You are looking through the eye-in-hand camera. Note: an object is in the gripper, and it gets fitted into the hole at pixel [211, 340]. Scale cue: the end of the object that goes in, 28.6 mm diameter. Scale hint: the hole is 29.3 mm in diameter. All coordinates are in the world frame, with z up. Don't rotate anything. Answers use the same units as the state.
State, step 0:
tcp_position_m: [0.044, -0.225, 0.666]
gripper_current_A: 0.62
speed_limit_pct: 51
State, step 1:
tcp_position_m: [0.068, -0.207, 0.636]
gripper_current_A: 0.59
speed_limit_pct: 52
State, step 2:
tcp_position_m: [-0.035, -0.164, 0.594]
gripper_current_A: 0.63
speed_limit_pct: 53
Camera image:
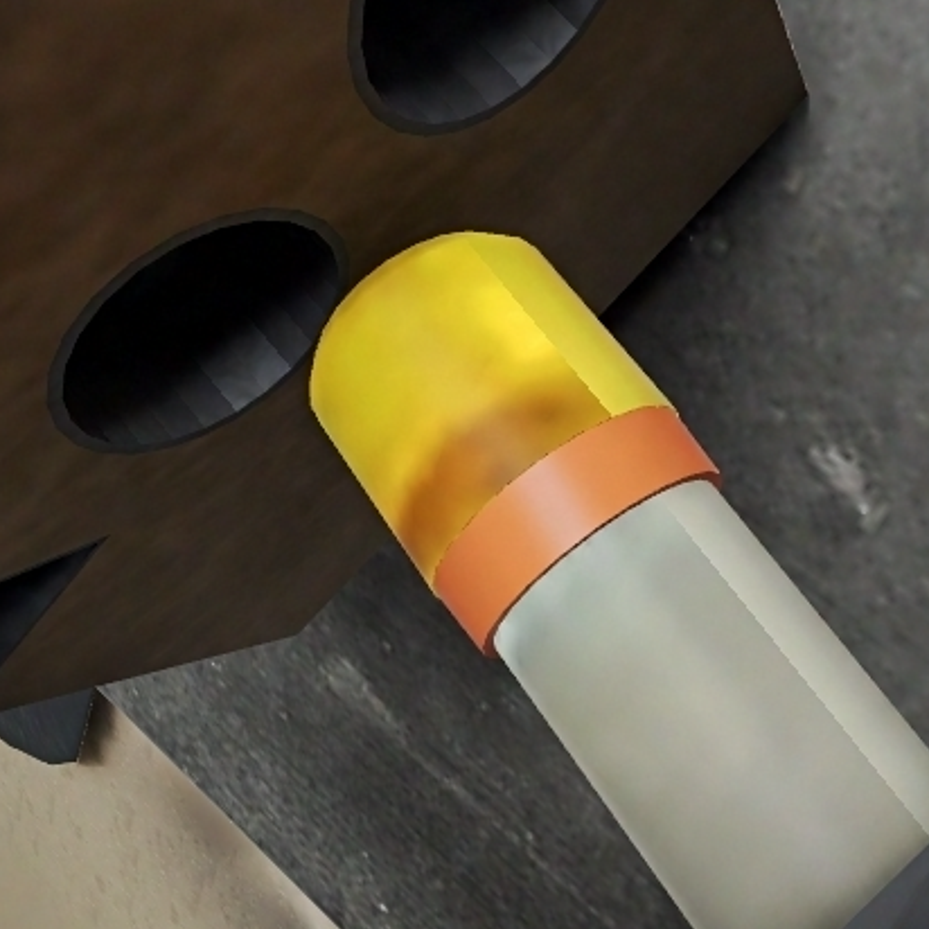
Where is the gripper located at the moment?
[-0.035, -0.164, 0.594]
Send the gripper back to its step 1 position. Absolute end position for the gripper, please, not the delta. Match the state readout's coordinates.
[0.068, -0.207, 0.636]
